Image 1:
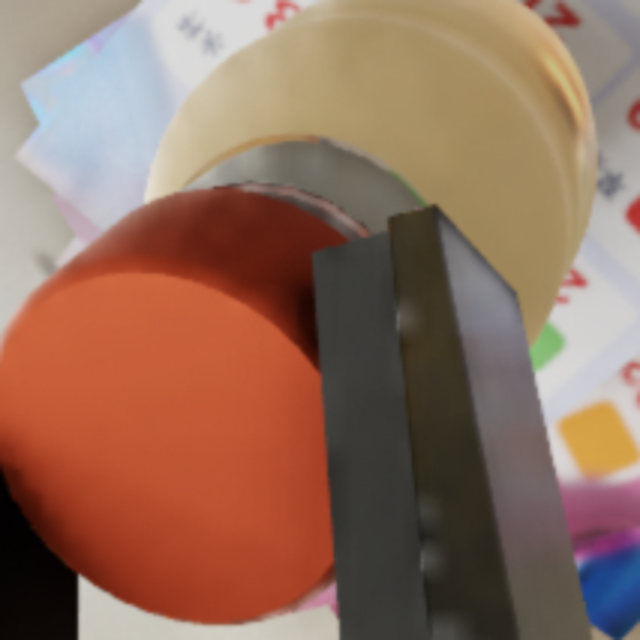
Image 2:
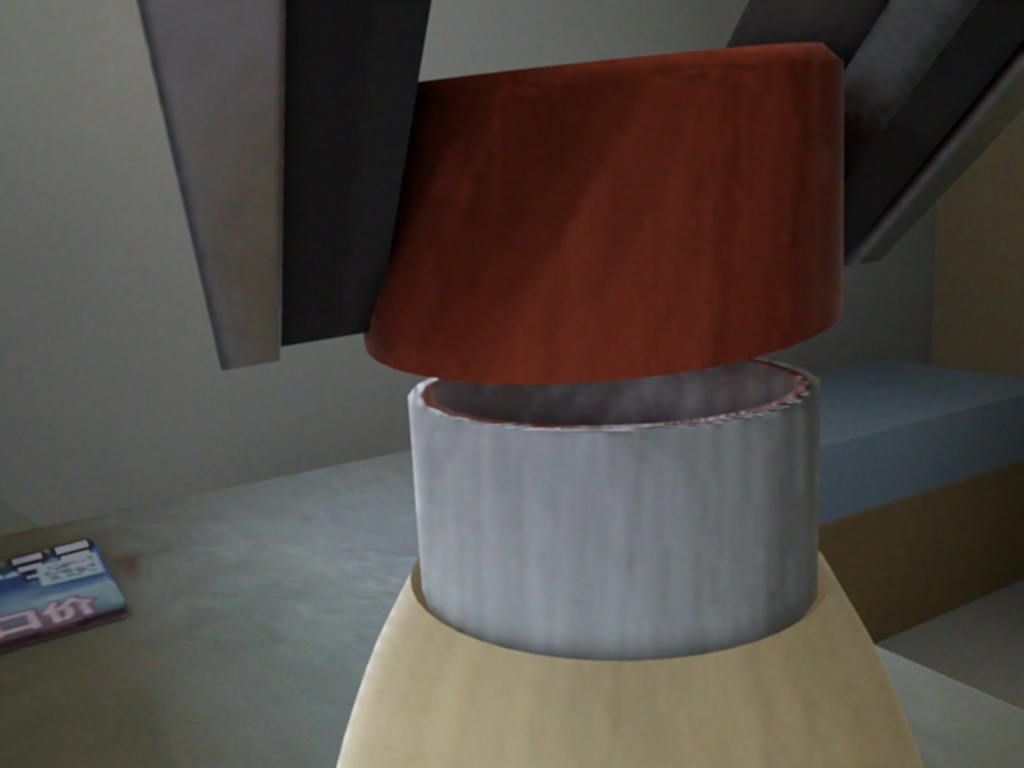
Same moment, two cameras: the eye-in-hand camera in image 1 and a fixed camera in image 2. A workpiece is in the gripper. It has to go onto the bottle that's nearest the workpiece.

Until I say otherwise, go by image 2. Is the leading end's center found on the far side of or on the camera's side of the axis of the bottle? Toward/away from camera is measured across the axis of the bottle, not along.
Camera's side

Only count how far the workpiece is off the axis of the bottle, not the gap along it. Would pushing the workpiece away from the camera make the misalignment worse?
No

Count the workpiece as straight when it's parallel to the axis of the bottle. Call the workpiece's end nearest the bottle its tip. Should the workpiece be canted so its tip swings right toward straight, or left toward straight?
Left

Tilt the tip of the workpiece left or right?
Left

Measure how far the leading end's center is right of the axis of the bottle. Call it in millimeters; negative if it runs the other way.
-1

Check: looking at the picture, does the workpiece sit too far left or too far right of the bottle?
Too far left

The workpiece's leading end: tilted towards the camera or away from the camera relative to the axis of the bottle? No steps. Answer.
Away

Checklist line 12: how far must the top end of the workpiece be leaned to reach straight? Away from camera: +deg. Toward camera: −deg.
5.8°
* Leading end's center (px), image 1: (236, 366)
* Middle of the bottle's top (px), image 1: (262, 332)
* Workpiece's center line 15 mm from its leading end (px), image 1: (184, 430)
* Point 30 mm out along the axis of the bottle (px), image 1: (175, 435)
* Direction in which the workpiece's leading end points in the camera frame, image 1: [0.36, -0.37, 0.86]
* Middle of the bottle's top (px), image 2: (610, 382)
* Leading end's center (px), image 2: (597, 314)
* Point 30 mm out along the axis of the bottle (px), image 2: (600, 28)
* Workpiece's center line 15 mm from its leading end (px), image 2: (583, 135)
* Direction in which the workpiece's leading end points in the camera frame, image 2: [0.10, 0.95, 0.29]
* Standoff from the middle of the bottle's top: 6 mm
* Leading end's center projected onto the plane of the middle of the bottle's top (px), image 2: (599, 386)
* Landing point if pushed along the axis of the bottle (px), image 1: (252, 347)

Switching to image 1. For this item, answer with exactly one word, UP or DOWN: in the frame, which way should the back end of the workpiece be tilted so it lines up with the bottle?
UP
